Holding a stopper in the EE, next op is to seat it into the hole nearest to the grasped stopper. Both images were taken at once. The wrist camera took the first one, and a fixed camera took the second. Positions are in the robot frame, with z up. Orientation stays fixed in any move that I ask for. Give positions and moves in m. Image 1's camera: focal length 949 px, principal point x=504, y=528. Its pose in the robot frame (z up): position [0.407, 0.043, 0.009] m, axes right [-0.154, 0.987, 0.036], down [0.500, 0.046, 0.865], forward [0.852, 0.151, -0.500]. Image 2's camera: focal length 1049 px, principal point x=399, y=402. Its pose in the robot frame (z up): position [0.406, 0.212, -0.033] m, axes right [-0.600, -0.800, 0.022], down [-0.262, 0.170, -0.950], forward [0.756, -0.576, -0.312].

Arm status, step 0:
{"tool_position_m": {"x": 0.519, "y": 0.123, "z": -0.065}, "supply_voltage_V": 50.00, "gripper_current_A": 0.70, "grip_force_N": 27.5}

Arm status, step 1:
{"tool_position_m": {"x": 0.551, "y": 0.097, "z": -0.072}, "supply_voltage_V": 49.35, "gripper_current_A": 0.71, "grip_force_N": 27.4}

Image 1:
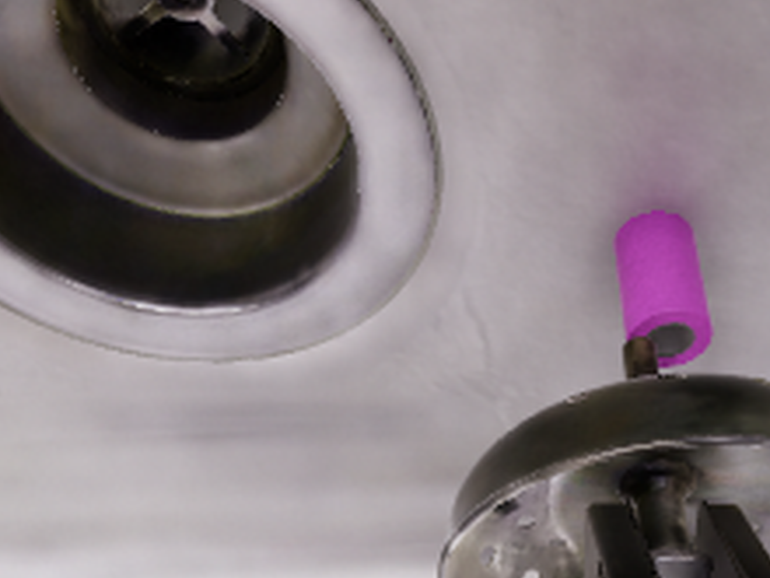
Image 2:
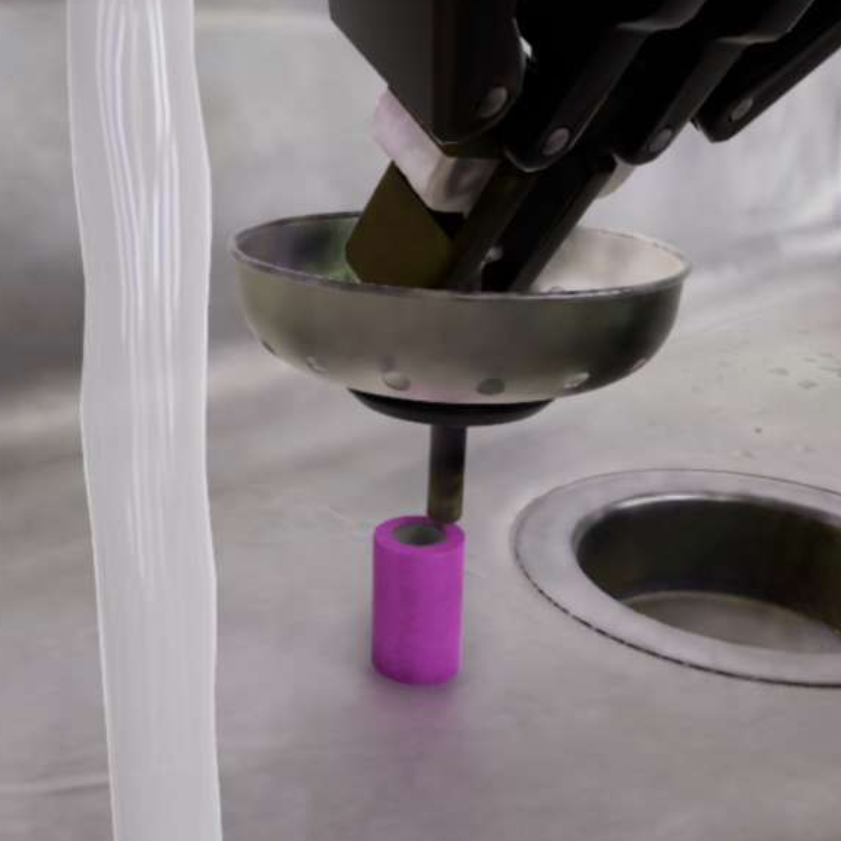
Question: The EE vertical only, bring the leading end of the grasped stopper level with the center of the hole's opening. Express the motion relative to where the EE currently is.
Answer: {"x": 0.000, "y": 0.000, "z": -0.001}

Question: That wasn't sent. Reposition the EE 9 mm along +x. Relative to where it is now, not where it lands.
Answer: {"x": 0.009, "y": 0.000, "z": 0.000}

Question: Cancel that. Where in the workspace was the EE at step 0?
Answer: {"x": 0.519, "y": 0.123, "z": -0.065}
